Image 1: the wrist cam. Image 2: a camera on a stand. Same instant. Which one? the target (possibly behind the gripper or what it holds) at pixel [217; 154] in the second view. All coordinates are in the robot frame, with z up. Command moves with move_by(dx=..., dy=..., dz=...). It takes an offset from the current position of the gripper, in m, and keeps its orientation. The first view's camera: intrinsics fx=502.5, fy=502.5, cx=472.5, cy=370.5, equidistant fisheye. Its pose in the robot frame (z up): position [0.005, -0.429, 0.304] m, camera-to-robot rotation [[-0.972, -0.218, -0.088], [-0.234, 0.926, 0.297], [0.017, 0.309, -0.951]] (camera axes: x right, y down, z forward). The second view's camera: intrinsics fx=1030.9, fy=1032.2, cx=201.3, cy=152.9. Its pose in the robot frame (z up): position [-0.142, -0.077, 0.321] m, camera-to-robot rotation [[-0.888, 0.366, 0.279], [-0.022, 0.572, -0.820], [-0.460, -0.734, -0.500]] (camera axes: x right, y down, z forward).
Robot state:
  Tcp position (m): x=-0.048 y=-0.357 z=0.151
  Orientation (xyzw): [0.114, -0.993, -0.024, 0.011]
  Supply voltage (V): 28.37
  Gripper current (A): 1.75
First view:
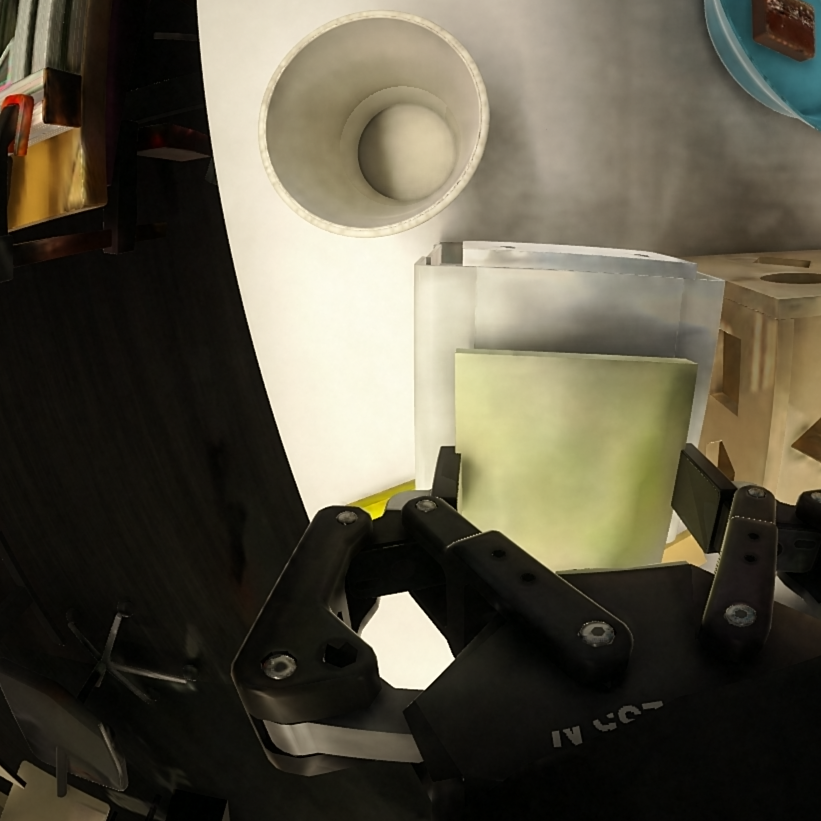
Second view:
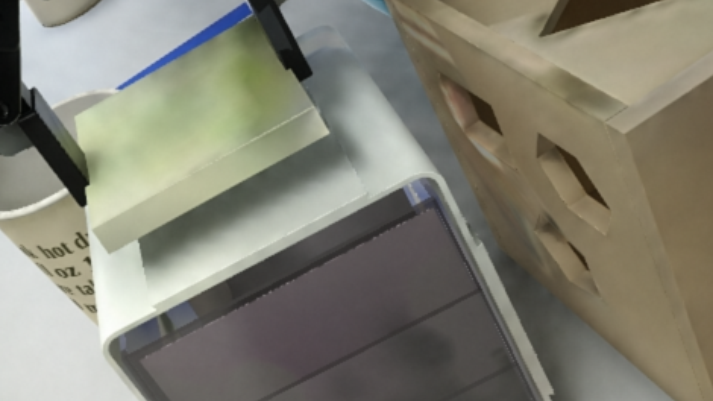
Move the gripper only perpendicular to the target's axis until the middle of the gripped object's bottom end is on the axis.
move_by(dx=0.000, dy=-0.009, dz=0.000)
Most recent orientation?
[0.114, -0.993, -0.024, 0.011]
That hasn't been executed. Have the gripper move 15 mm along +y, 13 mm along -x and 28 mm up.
move_by(dx=-0.013, dy=0.015, dz=0.028)
